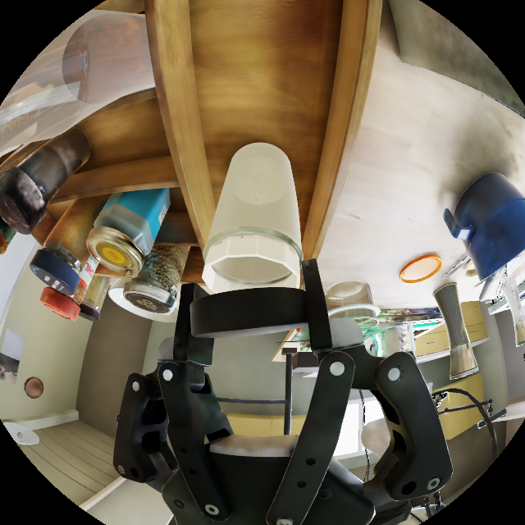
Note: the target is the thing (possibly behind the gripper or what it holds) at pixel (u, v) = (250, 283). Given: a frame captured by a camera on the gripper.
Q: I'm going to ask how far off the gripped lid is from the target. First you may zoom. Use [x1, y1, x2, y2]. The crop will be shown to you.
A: [140, 210, 310, 380]
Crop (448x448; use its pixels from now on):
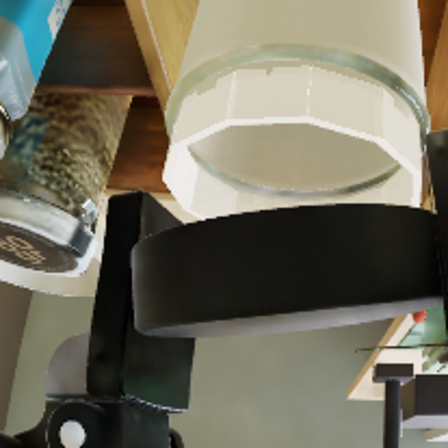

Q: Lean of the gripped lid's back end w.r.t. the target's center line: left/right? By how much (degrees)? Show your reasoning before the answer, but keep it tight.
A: Leading end at (287, 244)
10 mm back along its center line: (293, 304)
If it were straight, that would be at (282, 302)
The difference has a component of 10.7 px right
At about 6.3 px/mm, that's 10.7 / 6.3 = 1.7 mm
Its back end leans asin(1.7 / 10) = 10° that way, so its leading end points left
=> right, 10 degrees

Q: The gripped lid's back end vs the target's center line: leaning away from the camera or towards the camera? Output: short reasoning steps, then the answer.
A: Leading end at (287, 244)
10 mm back along its center line: (293, 304)
If it were straight, that would be at (282, 302)
The difference has a component of 3.4 px away from the camera
At about 1.8 px/mm, that's 3.4 / 1.8 = 1.9 mm
Its back end leans asin(1.9 / 10) = 11° that way, so its leading end points towards the camera
=> away
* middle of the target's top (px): (291, 194)
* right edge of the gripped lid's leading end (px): (436, 230)
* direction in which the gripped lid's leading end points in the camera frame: [-0.11, -0.92, 0.38]
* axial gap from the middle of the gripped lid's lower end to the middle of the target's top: 8.9 mm
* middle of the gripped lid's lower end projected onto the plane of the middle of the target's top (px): (291, 197)
